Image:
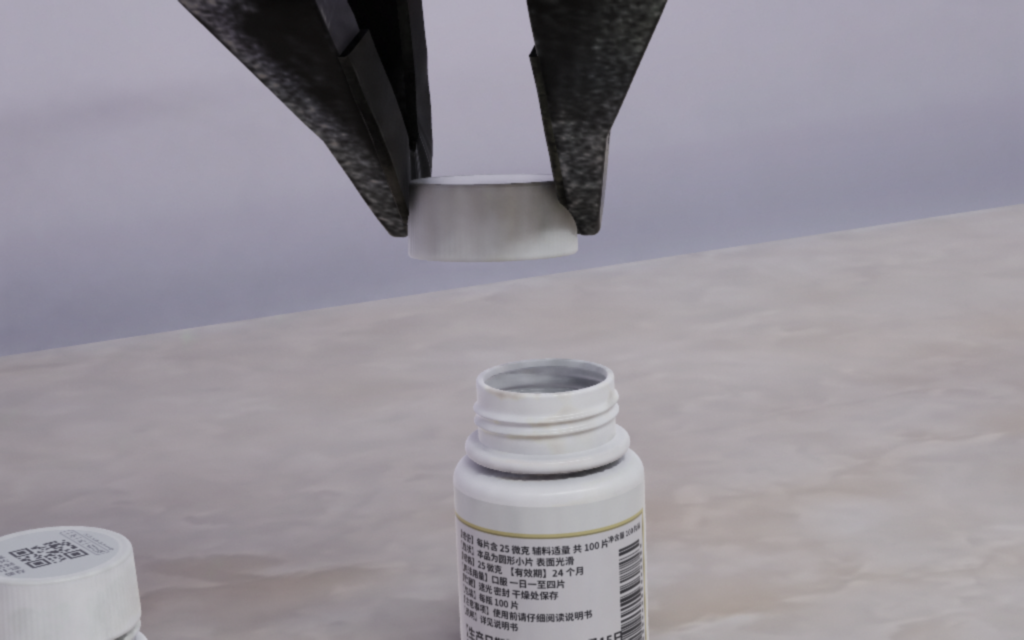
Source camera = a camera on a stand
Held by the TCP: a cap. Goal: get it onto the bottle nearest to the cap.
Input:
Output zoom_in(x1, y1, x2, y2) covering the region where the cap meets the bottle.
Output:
zoom_in(330, 80, 700, 450)
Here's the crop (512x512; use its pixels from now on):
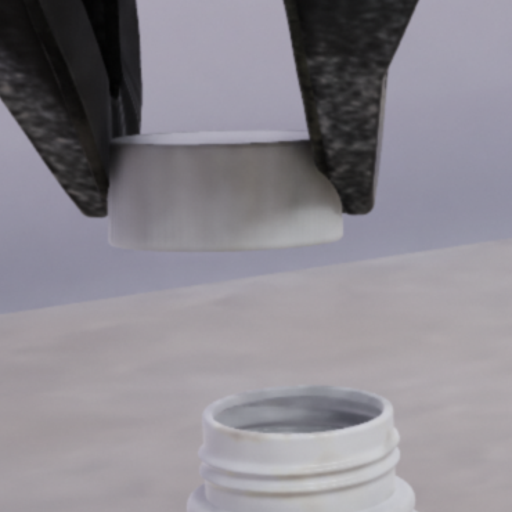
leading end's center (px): [225, 240]
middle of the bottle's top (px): [297, 409]
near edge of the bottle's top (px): [299, 436]
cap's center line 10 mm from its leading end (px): [223, 158]
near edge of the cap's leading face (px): [225, 251]
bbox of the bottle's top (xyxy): [201, 384, 392, 435]
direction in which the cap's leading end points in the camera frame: [0.03, 0.99, 0.12]
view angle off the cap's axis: 85°
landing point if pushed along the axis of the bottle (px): [233, 434]

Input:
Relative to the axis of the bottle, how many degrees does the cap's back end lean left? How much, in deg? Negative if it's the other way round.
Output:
-1

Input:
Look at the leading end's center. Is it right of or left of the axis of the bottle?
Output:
left

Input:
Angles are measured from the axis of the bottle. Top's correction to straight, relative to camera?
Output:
7° toward the camera.

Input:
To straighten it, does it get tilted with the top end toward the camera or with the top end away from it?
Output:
Top toward

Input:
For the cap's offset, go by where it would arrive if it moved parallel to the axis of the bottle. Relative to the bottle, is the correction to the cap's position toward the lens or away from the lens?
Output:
Away from the lens
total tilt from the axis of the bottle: 7°
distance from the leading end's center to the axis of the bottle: 13 mm
